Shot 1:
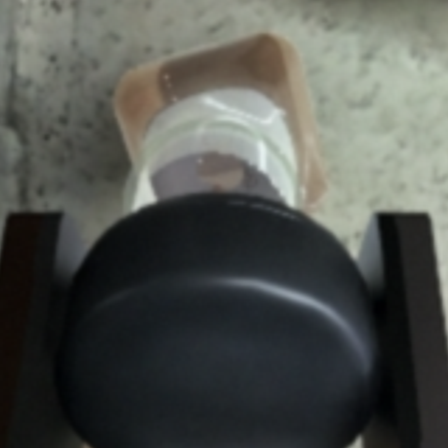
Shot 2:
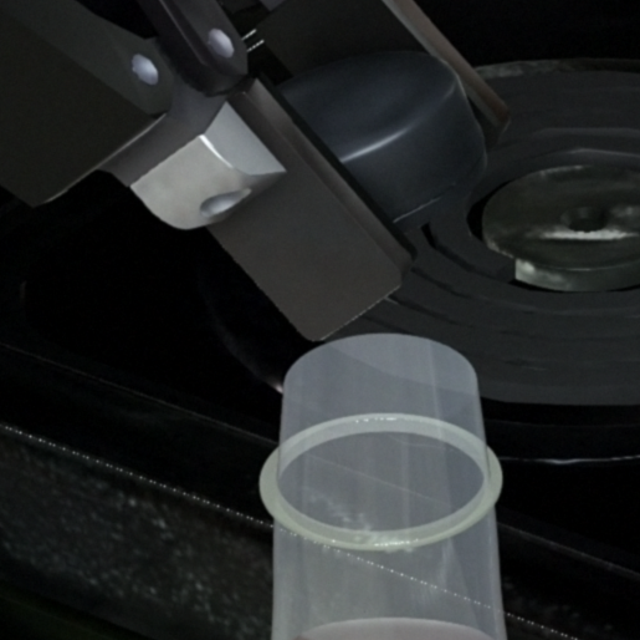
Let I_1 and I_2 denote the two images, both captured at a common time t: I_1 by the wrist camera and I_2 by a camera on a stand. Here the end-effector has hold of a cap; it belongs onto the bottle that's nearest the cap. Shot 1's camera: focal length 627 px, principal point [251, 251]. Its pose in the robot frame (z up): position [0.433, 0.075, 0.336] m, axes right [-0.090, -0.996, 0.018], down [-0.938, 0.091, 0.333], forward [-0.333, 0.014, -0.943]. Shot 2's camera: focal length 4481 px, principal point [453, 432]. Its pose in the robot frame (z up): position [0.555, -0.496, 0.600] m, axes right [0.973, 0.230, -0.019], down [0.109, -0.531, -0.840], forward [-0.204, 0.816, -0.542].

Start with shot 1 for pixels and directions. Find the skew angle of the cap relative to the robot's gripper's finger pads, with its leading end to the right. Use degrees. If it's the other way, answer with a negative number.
0

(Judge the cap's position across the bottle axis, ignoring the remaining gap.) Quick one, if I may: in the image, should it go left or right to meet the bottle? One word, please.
left

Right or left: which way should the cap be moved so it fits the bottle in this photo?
left

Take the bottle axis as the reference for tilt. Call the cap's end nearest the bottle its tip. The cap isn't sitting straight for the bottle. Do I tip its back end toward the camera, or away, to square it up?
Toward

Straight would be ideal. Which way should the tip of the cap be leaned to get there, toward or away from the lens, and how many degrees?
Away from the lens, 17°
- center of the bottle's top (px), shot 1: [211, 233]
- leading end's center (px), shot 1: [221, 313]
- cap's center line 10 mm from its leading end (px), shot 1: [219, 367]
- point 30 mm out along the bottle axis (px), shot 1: [202, 296]
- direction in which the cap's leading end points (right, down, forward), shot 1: [-0.01, -0.60, 0.80]
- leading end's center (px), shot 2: [365, 197]
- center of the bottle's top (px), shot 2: [380, 381]
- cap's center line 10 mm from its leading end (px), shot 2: [345, 139]
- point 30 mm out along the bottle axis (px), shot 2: [374, 216]
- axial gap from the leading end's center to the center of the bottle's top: 35.0 mm
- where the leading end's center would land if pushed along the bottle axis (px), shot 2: [372, 390]
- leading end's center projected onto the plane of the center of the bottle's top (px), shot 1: [226, 234]
